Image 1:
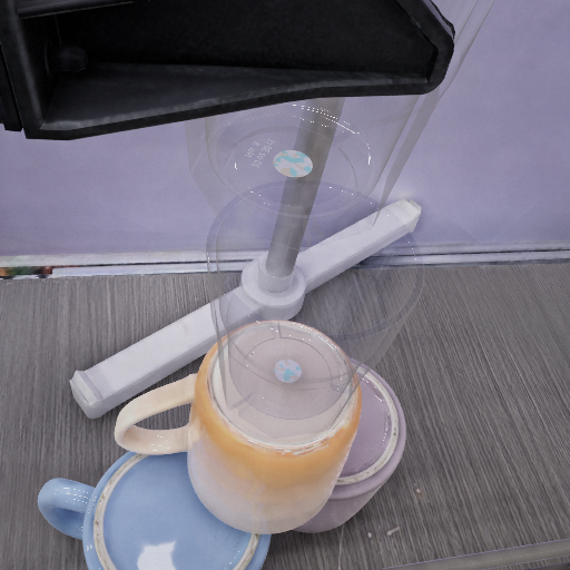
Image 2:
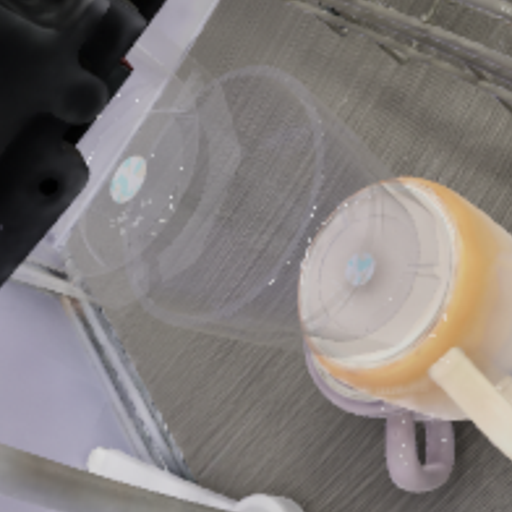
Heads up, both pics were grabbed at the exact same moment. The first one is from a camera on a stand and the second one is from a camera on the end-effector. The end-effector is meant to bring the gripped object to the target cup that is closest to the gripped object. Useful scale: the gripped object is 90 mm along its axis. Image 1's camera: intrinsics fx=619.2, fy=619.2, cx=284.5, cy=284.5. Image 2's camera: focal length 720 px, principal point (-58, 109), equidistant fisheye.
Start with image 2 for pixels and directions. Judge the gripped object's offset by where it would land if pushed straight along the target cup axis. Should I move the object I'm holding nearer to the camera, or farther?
I should move it farther.

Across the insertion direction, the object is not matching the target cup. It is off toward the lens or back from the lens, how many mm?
Toward the lens, 12.6 mm.

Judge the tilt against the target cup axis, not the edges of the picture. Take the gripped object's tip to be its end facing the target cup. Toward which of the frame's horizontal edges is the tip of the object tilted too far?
Toward the bottom edge

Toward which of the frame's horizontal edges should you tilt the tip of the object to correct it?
Toward the top edge

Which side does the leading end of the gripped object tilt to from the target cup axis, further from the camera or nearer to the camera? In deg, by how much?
1 deg further
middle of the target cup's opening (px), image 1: (317, 251)
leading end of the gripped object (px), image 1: (290, 176)
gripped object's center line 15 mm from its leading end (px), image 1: (297, 141)
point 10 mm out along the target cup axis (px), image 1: (321, 233)
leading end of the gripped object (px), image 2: (143, 187)
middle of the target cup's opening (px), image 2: (213, 191)
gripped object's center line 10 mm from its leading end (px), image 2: (116, 172)
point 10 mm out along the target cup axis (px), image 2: (190, 179)
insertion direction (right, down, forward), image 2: [0.86, 0.41, 0.30]
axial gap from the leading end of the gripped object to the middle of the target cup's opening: 32.6 mm
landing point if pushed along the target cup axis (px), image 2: (225, 228)
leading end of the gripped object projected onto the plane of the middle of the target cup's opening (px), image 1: (278, 242)
